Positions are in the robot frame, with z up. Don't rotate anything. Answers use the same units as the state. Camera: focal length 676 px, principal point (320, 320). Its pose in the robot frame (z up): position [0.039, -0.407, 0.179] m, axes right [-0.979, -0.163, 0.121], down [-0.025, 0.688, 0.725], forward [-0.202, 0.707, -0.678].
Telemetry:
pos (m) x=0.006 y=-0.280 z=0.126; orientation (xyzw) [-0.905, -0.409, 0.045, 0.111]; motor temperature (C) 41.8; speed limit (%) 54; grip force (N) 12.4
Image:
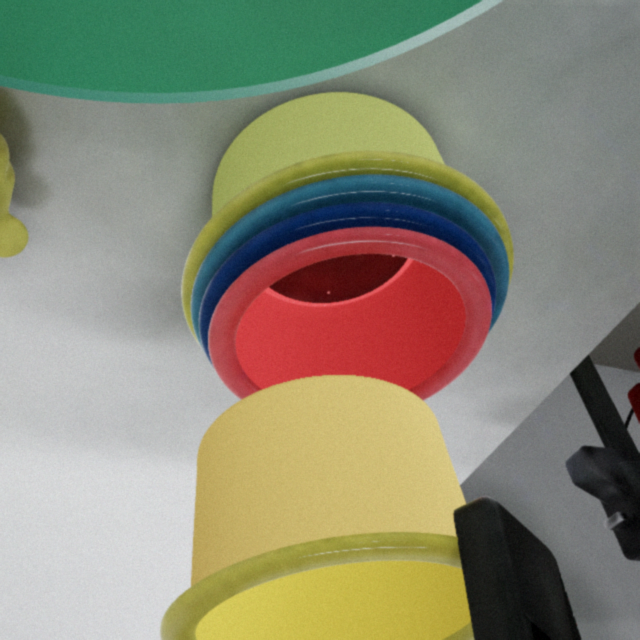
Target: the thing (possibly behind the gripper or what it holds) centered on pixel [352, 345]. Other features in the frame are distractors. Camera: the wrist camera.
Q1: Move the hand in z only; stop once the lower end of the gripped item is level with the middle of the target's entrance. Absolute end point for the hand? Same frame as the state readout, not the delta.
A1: x=0.006 y=-0.280 z=0.103
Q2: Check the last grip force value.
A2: 12.4 N
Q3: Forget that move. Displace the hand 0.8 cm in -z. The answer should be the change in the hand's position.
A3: x=0.000 y=0.000 z=-0.008
